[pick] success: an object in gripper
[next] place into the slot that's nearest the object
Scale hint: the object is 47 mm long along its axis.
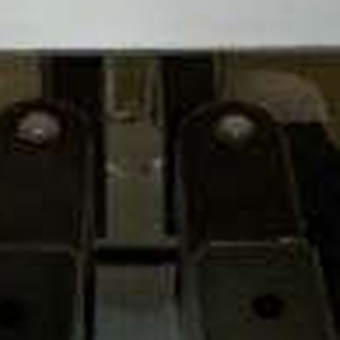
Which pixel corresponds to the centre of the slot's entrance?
(134, 256)

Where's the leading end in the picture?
(132, 178)

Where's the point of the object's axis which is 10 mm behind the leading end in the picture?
(133, 119)

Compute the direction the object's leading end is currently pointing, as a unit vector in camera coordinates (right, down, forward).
[0.00, 0.93, 0.38]

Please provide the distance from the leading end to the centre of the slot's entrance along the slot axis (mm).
11 mm

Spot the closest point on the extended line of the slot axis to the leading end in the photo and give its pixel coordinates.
(135, 186)

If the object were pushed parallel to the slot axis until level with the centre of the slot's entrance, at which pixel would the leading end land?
(132, 247)

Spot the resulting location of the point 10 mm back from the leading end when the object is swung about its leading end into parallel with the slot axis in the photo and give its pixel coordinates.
(133, 114)

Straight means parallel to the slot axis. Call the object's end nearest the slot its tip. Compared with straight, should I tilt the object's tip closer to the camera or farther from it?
Closer to the camera.

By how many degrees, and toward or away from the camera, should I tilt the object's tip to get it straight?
9 degrees, toward the camera.

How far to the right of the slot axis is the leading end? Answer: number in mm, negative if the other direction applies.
0

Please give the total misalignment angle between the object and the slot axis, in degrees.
9°
